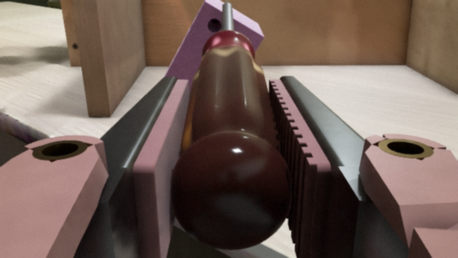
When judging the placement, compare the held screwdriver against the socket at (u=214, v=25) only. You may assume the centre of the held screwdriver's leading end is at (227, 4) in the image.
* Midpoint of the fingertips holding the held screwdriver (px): (229, 114)
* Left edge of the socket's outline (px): (207, 25)
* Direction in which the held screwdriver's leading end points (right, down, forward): [-0.01, -0.47, 0.88]
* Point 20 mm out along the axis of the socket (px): (213, 31)
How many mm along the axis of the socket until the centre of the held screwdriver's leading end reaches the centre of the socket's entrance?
Hard to tell when looking along the axis: about 0 to 28 mm. A side view would help.
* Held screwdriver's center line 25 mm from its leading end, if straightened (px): (227, 9)
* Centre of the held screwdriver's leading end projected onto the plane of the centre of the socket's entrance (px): (227, 1)
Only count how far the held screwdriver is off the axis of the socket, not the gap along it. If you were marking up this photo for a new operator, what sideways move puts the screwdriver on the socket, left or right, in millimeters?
Left, 8.3 mm
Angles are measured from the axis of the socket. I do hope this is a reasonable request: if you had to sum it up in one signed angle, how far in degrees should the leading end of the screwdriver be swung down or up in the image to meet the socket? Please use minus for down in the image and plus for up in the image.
-3.9°
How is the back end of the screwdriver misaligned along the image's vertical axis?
Tilted down
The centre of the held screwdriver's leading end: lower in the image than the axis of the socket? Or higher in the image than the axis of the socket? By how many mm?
15.2 mm higher
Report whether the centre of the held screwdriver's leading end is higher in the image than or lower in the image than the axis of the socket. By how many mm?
15.2 mm higher
